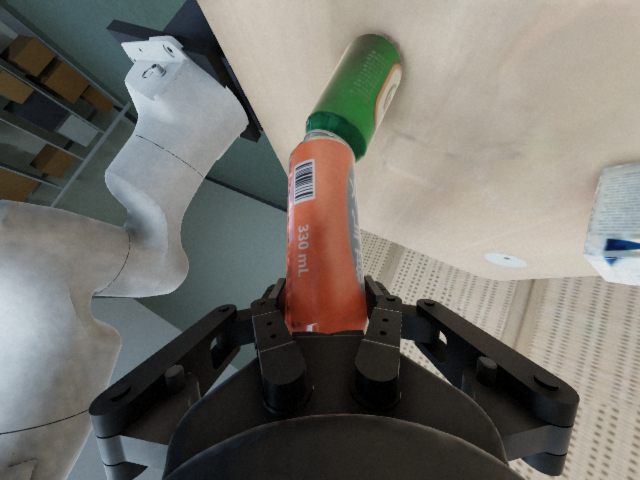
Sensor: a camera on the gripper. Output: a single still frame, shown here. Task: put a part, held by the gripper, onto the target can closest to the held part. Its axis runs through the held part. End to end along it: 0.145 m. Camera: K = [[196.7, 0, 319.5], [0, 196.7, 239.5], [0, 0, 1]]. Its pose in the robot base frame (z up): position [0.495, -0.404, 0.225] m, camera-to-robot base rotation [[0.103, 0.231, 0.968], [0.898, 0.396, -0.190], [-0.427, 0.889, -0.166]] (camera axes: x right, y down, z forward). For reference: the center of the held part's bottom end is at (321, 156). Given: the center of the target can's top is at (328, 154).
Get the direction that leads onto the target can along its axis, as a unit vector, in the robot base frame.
[0.00, 0.00, -1.00]
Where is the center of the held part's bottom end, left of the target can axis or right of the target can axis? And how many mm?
5 mm left
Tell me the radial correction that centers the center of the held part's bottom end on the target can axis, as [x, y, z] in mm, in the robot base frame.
[16.3, -1.1, 0.0]
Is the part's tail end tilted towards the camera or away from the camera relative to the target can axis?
towards
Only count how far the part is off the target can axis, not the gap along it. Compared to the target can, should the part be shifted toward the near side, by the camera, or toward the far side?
Toward the far side, 16 mm.
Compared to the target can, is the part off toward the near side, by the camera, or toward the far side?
Toward the near side, 16 mm.
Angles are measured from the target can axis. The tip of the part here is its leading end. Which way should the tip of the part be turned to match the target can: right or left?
Right
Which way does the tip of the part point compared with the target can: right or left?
Left
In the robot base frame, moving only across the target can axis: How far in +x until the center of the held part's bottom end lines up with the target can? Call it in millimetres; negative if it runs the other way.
+16
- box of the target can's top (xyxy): [302, 131, 354, 172]
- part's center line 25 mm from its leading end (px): (321, 181)
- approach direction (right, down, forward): [0.43, -0.89, 0.17]
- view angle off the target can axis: 58°
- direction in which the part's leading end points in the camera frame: [-0.02, -0.96, 0.27]
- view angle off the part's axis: 51°
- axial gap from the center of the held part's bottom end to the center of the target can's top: 15 mm
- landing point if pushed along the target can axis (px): (328, 143)
